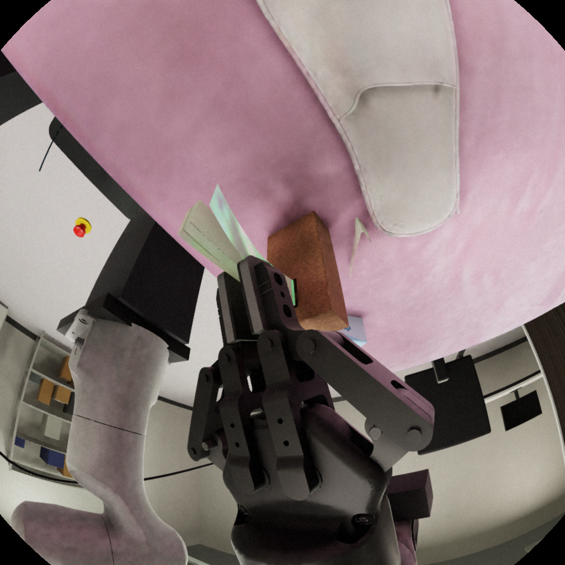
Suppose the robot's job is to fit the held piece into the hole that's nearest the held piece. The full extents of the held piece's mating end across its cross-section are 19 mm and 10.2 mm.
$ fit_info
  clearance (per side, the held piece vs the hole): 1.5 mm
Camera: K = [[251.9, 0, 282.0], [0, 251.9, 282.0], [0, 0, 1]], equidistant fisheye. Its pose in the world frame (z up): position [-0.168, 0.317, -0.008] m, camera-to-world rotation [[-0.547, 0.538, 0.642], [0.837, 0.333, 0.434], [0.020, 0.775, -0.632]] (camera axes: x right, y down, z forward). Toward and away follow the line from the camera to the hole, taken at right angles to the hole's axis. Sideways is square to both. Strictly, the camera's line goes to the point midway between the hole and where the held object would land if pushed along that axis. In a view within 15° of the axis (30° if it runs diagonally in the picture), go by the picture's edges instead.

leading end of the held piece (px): x=288, y=295
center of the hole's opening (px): x=288, y=295
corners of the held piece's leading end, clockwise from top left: x=281, y=286, x=293, y=280, x=295, y=305, x=282, y=311
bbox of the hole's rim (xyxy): [279, 278, 298, 313]
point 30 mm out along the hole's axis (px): x=257, y=270
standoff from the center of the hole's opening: 2.8 mm
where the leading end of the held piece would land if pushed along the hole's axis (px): x=290, y=297

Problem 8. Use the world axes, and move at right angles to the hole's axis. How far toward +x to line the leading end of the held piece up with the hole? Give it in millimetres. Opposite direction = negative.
1.5

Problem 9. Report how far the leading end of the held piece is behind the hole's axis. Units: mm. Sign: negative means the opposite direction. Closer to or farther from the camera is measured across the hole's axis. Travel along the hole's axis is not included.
-2.8

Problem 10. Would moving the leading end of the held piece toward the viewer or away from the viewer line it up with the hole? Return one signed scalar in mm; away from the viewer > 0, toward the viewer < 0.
2.8

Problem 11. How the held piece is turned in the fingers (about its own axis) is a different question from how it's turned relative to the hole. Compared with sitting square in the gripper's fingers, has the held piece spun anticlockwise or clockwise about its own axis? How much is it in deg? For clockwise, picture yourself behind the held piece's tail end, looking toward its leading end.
1° anticlockwise

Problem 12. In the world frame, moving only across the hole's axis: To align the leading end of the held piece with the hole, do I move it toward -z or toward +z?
-z

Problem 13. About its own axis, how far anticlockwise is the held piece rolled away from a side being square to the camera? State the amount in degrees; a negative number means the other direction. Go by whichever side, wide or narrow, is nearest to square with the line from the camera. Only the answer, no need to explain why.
-36

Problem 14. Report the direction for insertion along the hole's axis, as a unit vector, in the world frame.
[0.35, 0.94, 0.00]

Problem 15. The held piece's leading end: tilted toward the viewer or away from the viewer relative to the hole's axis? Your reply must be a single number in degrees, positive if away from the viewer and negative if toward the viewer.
-1

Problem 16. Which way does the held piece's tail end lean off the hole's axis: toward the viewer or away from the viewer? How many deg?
1° away

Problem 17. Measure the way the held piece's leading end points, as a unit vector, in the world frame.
[0.34, 0.94, 0.02]

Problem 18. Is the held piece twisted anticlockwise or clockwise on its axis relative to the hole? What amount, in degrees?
2° anticlockwise
